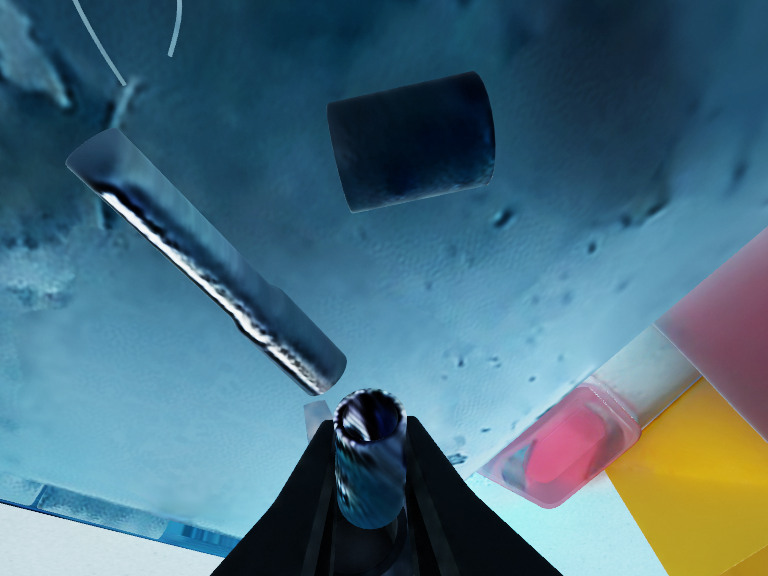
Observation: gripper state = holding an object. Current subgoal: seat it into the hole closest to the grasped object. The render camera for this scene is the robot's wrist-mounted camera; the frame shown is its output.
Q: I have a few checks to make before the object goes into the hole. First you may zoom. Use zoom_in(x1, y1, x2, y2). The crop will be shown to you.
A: zoom_in(250, 266, 560, 576)
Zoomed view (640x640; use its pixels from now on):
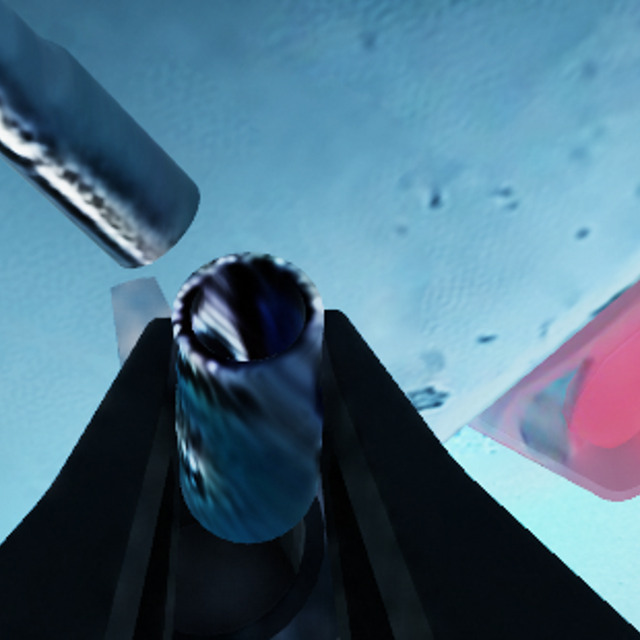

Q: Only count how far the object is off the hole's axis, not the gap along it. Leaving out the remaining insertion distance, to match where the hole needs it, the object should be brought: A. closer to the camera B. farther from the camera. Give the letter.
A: A

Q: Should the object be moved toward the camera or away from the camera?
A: toward the camera

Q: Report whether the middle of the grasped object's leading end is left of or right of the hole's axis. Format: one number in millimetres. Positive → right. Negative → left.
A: 5

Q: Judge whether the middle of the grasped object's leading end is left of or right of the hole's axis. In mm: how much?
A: Right, 5 mm

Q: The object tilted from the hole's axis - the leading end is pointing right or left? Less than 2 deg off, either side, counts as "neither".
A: neither

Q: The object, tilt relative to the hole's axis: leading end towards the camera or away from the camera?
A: Away

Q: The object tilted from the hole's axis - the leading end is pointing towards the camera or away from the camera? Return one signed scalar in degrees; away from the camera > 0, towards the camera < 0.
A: 4

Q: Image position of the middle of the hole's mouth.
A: (211, 531)

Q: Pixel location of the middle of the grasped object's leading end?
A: (250, 471)

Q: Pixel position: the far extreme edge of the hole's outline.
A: (210, 445)

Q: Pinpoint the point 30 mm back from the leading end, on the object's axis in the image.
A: (248, 323)

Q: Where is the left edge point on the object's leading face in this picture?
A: (180, 476)

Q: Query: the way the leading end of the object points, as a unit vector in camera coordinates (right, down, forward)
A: [-0.01, 0.83, 0.56]

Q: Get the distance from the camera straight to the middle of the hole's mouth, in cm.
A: 12.1 cm

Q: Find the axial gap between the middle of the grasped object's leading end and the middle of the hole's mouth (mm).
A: 3 mm

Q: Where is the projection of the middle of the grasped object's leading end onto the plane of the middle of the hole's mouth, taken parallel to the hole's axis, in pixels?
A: (250, 485)

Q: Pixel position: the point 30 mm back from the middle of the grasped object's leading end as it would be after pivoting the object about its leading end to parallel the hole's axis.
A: (247, 306)

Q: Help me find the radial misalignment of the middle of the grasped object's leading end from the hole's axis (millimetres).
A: 8 mm
